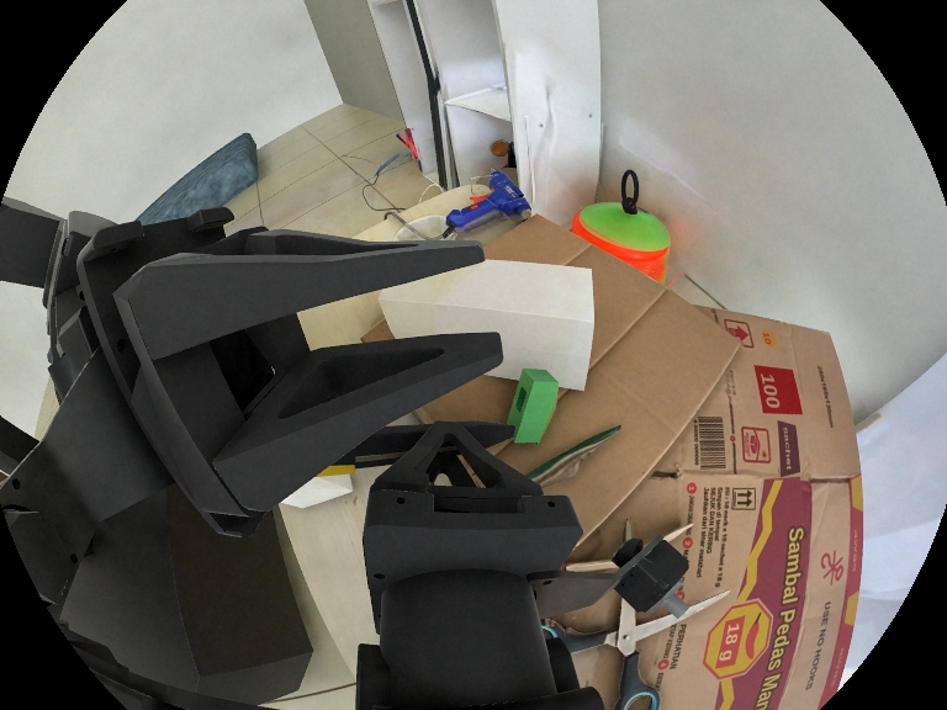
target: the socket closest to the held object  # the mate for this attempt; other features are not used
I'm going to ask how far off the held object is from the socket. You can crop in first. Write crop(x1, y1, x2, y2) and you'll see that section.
crop(440, 360, 590, 510)
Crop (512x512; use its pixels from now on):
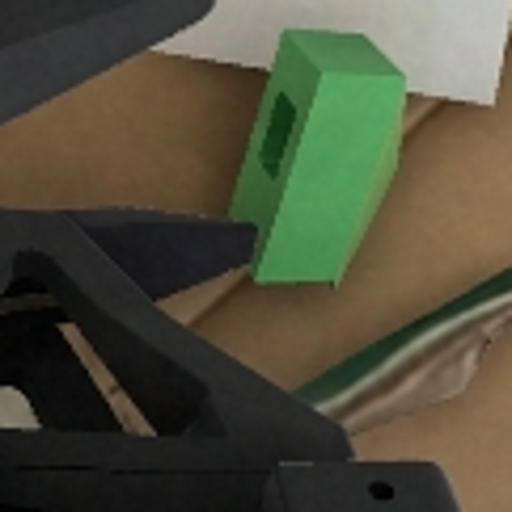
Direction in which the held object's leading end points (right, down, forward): [0.91, -0.02, 0.40]
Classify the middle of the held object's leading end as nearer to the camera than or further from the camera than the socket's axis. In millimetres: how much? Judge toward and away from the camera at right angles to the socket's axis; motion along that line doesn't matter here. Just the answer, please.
Nearer, 0.6 mm
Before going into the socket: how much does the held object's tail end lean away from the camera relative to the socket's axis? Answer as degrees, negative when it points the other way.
-3
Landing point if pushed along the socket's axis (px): [276, 242]
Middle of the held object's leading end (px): [254, 242]
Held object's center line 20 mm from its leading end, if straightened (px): [154, 243]
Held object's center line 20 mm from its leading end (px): [157, 256]
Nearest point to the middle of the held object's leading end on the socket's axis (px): [254, 135]
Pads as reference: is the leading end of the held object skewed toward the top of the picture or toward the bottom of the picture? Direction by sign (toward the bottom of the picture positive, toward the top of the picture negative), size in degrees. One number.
-1
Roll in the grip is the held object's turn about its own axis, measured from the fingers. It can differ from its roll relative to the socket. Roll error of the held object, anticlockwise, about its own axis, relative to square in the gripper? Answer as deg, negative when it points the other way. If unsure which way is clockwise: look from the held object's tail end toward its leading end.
8
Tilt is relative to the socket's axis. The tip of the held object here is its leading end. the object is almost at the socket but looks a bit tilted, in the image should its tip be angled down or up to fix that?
its tip should be angled down.
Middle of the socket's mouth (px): [277, 135]
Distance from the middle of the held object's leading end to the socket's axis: 20.2 mm
